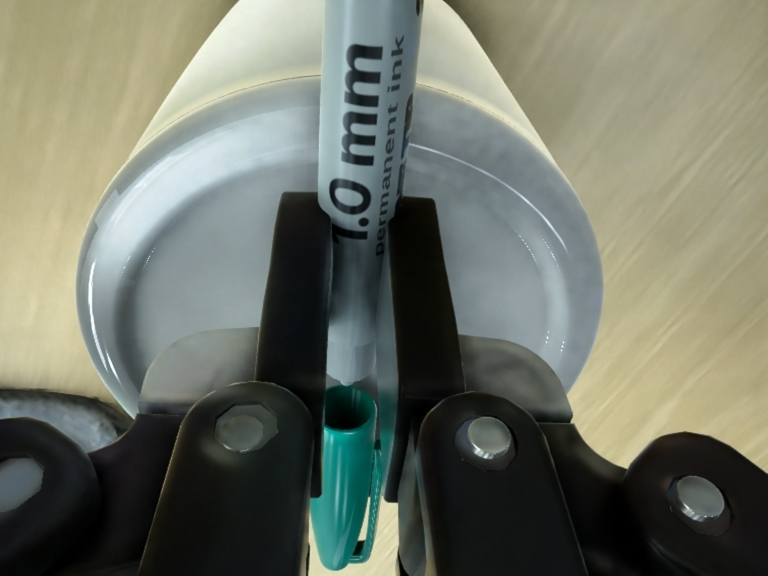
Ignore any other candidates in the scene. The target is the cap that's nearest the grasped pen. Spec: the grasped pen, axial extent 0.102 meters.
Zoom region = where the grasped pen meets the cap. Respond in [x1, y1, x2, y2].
[160, 180, 470, 490]
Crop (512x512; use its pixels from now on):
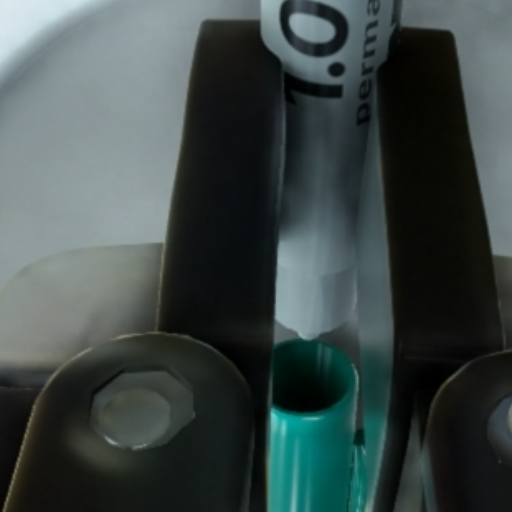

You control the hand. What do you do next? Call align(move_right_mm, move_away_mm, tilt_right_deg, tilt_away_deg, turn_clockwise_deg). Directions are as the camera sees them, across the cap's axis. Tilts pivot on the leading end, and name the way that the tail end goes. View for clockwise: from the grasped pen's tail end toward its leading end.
align(-0.3, 0.3, 0, 9, 0)

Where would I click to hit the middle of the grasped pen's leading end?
(308, 334)

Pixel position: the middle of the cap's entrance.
(303, 376)

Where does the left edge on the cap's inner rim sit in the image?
(255, 373)

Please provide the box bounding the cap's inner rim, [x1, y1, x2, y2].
[255, 342, 351, 412]

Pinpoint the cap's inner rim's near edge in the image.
(301, 413)

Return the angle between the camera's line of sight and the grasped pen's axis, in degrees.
36.0

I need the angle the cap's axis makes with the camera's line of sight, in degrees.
42.9

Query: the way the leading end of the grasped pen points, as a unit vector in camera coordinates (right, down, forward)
[-0.08, 0.69, 0.72]

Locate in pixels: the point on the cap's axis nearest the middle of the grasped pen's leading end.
(306, 332)

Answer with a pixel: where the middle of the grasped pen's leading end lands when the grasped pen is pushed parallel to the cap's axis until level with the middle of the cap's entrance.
(306, 378)

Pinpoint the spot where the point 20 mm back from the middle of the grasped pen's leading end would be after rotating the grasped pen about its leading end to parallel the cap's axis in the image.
(317, 190)
